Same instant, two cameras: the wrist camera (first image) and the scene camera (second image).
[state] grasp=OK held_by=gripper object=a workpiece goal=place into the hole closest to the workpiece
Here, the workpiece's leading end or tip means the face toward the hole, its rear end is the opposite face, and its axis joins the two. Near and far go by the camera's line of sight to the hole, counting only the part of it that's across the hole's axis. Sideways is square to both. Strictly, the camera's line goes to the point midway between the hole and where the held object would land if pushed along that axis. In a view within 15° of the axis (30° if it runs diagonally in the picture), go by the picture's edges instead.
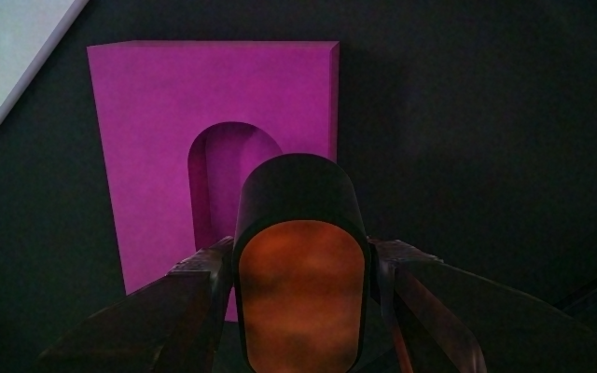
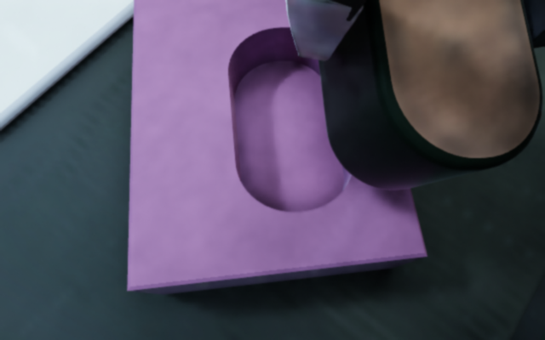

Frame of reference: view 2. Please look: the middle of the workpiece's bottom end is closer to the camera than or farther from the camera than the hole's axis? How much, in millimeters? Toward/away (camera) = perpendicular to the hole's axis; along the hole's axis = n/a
8.0 mm farther

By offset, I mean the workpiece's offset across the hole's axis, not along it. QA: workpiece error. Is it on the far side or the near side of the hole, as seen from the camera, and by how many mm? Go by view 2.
Far side, 8.0 mm

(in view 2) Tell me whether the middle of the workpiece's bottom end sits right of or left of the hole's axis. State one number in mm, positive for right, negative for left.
24.7

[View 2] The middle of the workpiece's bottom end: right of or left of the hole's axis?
Right

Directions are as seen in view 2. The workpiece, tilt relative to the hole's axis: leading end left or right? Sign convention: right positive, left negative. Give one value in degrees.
-14

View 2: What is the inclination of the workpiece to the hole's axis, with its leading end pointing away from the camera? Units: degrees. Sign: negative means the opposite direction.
6

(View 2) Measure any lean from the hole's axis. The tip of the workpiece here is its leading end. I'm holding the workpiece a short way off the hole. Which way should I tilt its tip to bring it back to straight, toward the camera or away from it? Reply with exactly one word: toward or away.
toward
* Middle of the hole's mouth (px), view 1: (238, 210)
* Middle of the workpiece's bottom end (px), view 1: (298, 240)
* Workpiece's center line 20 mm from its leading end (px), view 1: (300, 280)
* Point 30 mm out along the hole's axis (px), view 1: (214, 247)
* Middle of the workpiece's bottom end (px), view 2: (378, 74)
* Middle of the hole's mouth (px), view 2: (288, 110)
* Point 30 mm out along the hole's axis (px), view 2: (290, 54)
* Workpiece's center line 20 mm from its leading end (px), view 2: (416, 38)
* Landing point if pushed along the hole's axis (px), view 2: (364, 106)
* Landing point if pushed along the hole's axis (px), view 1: (305, 217)

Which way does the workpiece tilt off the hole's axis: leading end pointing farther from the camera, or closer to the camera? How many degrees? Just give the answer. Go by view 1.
5° closer

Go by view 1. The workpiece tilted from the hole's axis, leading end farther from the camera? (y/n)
No
